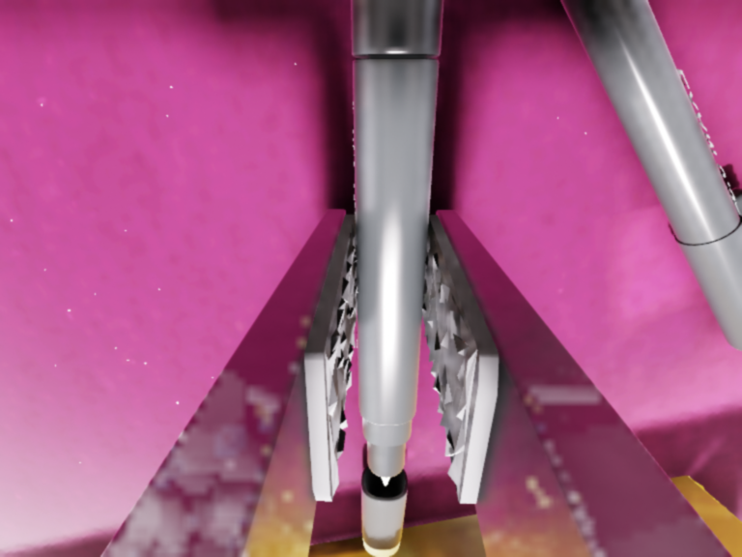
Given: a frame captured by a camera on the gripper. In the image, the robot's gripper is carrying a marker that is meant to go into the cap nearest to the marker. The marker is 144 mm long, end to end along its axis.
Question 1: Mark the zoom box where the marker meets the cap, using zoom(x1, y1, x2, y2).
zoom(280, 390, 440, 550)
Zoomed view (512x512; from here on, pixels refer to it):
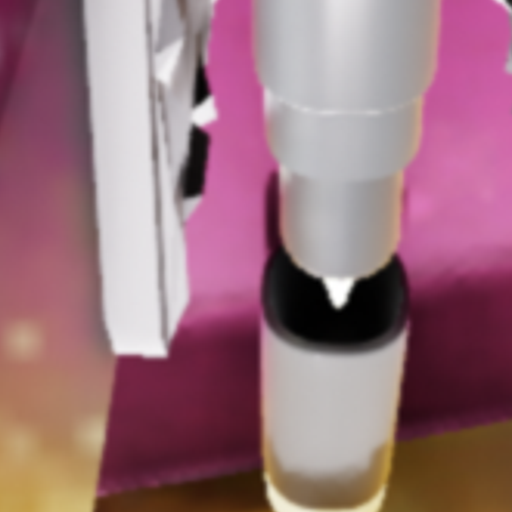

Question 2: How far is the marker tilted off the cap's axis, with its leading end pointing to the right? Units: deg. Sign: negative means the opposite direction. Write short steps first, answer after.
Leading end at (338, 301)
30 mm back along its center line: (344, 44)
If it were straight, that would be at (353, 37)
The difference has a component of 8.5 px to the left
At about 12.69 px/mm, that's 8.5 / 12.69 = 0.7 mm
Its tail end leans asin(0.7 / 30) = 1° that way, so its leading end points to the right
Answer: 1
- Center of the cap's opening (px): (335, 285)
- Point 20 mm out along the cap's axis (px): (344, 119)
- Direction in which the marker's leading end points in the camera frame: [0.00, 0.90, 0.44]
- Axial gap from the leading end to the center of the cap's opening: 0.9 mm
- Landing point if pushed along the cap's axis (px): (337, 308)
